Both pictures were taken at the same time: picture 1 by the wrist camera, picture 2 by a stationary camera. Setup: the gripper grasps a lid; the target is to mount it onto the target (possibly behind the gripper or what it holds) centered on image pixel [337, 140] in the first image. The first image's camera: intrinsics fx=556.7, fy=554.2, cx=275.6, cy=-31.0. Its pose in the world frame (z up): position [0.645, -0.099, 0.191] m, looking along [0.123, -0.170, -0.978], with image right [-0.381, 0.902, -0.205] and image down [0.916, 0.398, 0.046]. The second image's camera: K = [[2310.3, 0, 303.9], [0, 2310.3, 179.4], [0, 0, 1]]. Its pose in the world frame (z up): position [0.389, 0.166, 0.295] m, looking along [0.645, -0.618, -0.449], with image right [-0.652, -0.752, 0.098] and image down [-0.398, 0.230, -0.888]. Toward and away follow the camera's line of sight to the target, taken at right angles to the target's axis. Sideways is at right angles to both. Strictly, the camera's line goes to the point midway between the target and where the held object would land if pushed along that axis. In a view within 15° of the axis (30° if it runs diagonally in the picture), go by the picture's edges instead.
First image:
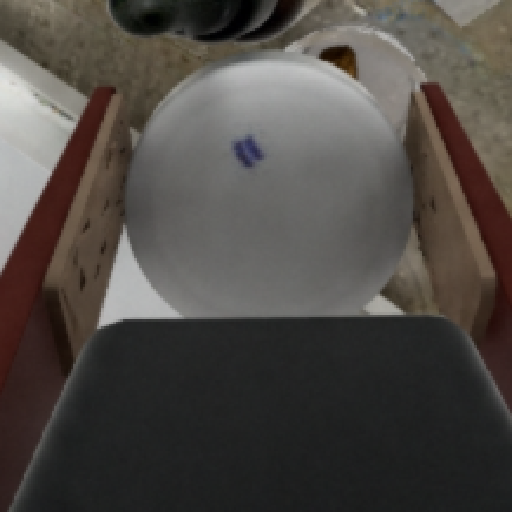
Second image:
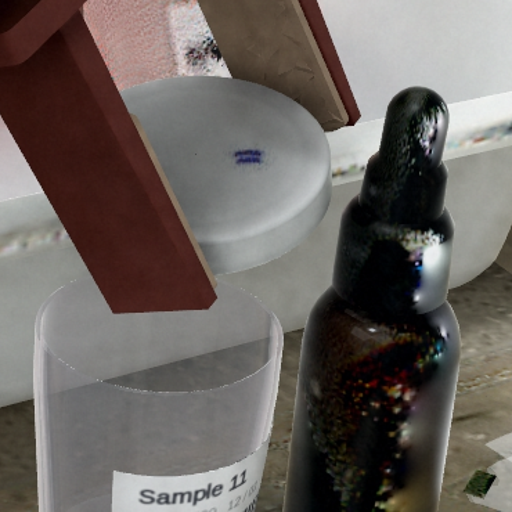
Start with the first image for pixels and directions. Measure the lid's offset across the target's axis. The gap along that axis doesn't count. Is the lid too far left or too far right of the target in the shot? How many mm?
Left, 10.2 mm

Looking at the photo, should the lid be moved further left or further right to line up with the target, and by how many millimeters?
Further right, 10.2 mm
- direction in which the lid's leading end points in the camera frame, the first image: [-0.02, -0.04, 1.00]
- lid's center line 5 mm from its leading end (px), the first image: (269, 195)
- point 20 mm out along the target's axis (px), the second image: (167, 239)
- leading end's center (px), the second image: (196, 188)
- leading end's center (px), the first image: (269, 183)

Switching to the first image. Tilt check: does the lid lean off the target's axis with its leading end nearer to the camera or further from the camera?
further
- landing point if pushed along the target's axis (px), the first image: (292, 138)
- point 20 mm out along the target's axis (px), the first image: (328, 174)
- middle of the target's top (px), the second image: (160, 327)
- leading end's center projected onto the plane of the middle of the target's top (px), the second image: (185, 304)

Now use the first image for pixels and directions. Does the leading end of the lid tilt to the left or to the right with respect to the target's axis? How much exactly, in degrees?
left, 12°

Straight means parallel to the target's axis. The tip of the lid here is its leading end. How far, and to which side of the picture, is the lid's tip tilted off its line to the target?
12° to the left

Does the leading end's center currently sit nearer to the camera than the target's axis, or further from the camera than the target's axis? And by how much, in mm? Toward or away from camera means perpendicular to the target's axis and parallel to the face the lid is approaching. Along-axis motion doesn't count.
further, 4.0 mm

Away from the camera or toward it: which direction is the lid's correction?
Toward the camera.
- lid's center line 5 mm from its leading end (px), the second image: (195, 169)
